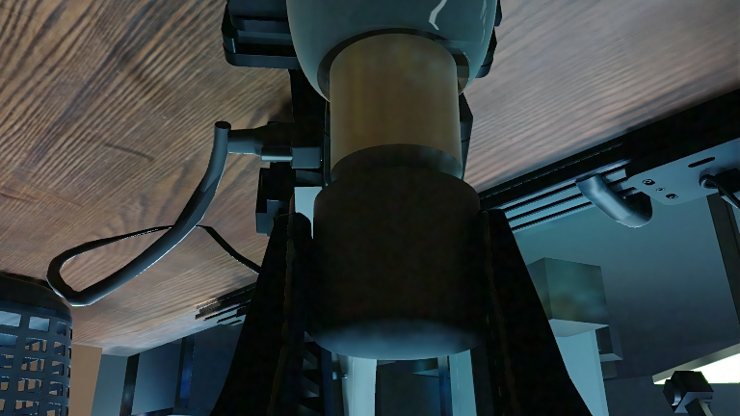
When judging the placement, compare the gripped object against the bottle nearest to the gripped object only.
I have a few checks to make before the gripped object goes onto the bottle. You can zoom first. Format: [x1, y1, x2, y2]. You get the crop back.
[290, 46, 660, 416]
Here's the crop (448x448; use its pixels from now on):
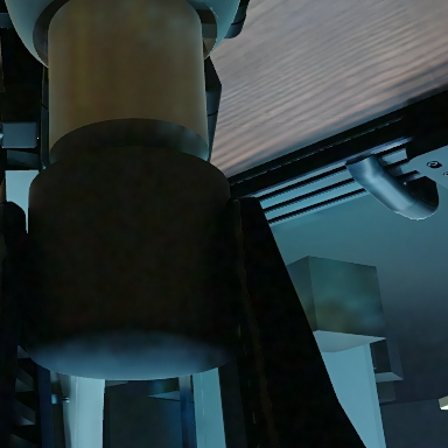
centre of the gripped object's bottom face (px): (128,196)
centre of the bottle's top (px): (129,163)
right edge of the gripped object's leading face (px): (229,193)
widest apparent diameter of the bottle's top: 158 px
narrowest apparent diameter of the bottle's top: 70 px
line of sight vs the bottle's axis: 64°
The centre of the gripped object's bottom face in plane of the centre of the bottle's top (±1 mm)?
no
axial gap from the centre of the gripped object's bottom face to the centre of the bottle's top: 5.8 mm
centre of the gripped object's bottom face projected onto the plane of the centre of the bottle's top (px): (127,164)
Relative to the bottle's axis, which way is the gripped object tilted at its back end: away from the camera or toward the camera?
toward
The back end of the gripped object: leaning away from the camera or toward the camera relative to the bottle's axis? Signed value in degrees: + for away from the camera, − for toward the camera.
-3
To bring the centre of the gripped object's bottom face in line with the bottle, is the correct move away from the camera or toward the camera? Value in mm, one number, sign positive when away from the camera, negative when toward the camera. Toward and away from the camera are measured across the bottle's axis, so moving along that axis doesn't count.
-0.3
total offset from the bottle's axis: 0.4 mm
